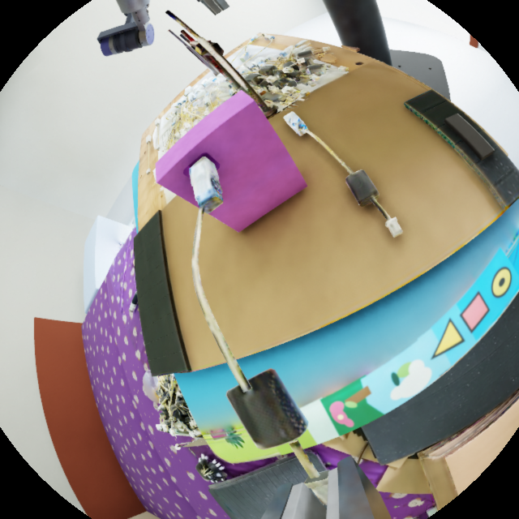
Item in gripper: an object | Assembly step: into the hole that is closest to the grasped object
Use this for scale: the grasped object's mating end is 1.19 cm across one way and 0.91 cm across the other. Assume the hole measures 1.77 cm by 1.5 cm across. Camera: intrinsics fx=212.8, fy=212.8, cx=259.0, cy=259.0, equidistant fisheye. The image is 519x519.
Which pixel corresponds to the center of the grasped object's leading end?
x=201, y=166
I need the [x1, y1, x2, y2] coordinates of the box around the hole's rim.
[180, 150, 222, 185]
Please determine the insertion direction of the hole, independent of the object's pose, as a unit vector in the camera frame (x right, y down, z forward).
[-0.36, -0.83, 0.43]
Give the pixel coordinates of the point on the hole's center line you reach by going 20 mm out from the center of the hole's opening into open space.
x=209, y=191
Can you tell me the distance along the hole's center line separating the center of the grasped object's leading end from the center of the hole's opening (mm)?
6 mm
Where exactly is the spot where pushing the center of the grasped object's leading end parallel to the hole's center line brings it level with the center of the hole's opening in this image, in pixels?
x=199, y=160
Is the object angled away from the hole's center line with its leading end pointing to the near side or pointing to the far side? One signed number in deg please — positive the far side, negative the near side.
1
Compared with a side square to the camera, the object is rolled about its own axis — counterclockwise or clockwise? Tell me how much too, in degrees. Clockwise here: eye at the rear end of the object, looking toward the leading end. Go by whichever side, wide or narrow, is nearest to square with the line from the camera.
counterclockwise, 30 degrees
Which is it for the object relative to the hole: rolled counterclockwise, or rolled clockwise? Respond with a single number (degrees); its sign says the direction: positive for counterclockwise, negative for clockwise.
1
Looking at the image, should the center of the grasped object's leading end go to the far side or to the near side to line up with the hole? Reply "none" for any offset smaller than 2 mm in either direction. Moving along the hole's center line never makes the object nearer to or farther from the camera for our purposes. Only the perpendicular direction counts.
far side
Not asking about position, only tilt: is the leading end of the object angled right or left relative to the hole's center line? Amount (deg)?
right, 1 degree
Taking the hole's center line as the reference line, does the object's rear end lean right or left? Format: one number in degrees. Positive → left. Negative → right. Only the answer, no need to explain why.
1
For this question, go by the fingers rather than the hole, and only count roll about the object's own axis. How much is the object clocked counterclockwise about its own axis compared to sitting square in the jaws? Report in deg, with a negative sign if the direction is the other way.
15
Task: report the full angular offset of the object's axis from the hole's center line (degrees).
2 degrees
